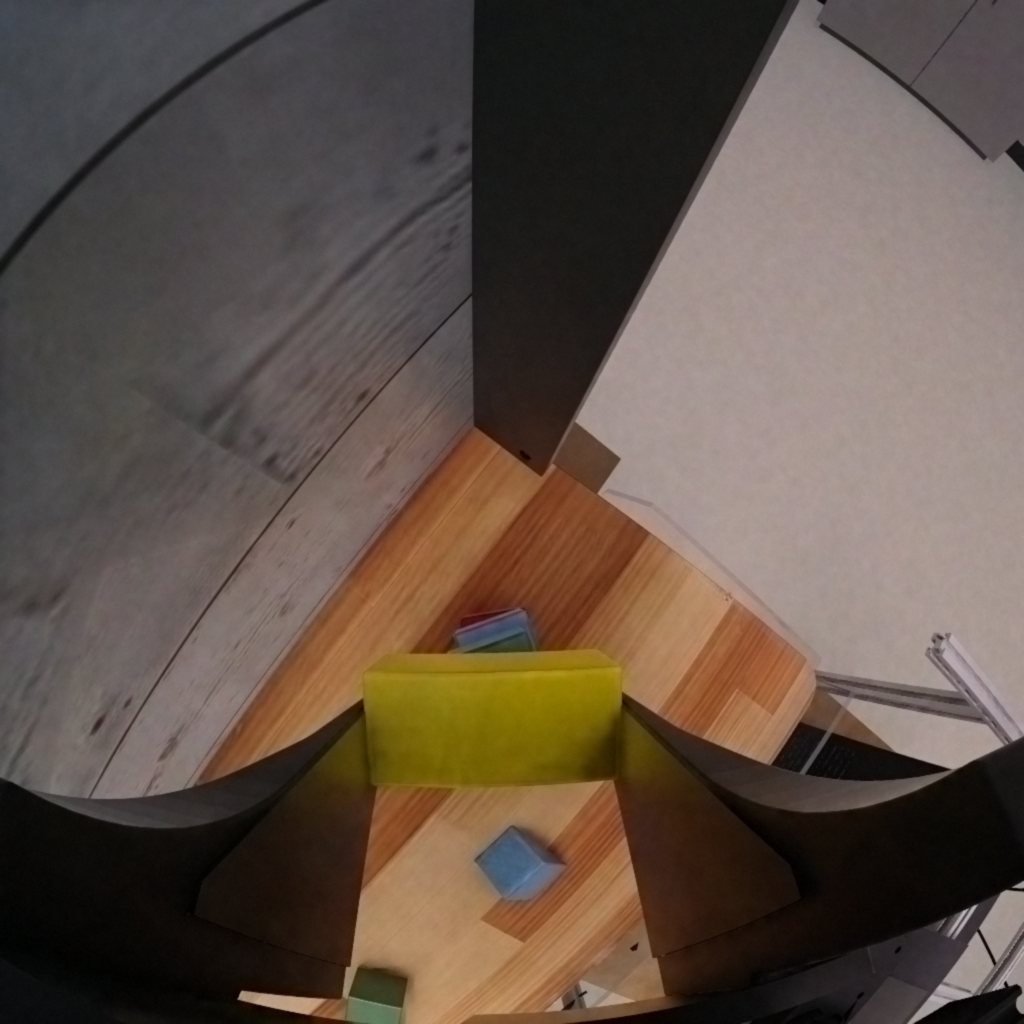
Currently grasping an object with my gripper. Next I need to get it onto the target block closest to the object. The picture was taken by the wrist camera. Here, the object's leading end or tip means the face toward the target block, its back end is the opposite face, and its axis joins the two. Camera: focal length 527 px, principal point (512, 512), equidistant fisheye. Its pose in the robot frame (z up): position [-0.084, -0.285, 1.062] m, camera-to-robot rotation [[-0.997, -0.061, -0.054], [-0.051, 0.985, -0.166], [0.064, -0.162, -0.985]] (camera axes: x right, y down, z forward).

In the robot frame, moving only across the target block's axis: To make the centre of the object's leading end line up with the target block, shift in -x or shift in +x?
-x
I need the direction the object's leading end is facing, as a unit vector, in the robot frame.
[-0.02, -0.05, -1.00]
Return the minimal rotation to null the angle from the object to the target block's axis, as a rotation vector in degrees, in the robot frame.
[3, -1, 0]
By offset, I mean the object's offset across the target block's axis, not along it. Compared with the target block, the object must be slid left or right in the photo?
Right
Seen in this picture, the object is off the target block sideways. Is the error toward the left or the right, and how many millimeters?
Toward the left, 2.7 mm
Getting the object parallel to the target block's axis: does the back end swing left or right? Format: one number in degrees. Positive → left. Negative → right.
-1
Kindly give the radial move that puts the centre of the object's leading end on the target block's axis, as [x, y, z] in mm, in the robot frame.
[-2.7, -0.6, 0.0]
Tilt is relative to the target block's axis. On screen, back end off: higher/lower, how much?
Lower, 3°
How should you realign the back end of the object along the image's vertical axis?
Tilt it up
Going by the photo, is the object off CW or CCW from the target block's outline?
It's off 19° CW.
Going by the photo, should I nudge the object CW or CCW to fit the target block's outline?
Nudge it 19° CCW.
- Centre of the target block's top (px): (499, 687)
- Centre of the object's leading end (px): (493, 702)
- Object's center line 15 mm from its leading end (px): (493, 716)
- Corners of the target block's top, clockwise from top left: (441, 661), (526, 630), (556, 712), (473, 742)
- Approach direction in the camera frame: [-0.06, 0.16, 0.98]
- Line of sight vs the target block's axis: 10°
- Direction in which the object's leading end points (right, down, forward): [-0.04, 0.11, 0.99]
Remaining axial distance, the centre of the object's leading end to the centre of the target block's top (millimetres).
Unclear when looking along the axis: probably 12 to 31 mm. A look from the side would help.
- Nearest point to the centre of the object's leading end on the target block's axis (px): (502, 700)
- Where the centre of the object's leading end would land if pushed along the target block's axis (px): (491, 689)
